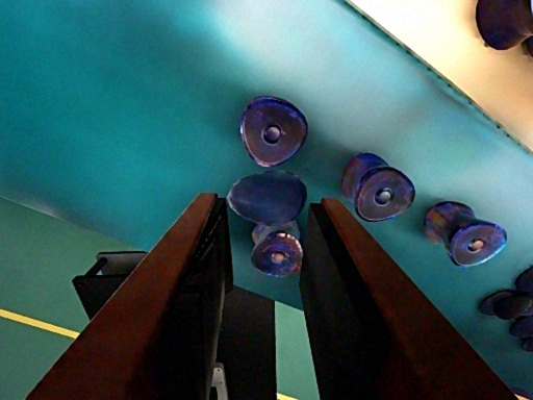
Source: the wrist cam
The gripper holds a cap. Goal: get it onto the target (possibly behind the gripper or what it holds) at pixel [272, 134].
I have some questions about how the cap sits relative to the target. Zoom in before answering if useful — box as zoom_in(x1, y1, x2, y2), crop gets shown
zoom_in(160, 70, 400, 310)
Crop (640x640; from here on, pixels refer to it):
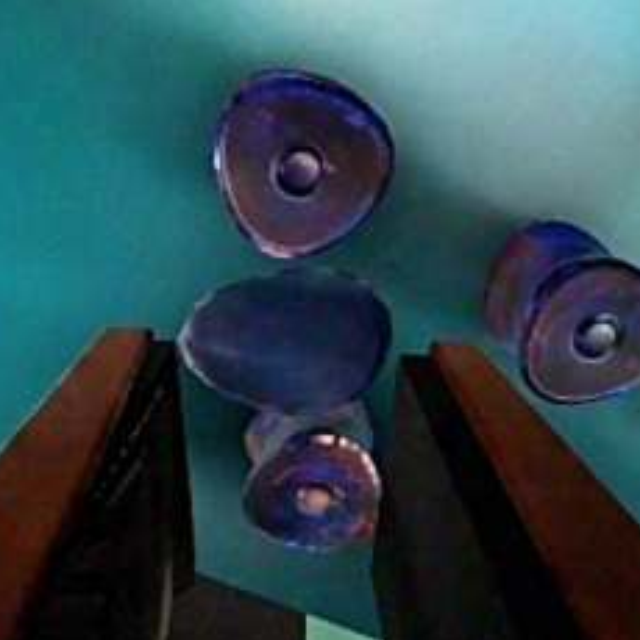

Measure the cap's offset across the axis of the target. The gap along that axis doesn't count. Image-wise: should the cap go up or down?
Up

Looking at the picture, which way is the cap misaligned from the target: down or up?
Down

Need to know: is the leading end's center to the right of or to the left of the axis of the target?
left

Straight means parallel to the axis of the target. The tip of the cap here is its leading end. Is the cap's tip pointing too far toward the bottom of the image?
No

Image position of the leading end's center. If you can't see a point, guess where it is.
(290, 343)

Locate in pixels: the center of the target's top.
(300, 170)

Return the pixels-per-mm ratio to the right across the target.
7.8

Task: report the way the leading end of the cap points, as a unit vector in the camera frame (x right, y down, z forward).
[0.00, -0.73, 0.69]

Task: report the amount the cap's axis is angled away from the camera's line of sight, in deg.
46°

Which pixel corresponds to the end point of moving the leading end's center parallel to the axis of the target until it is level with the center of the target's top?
(287, 255)
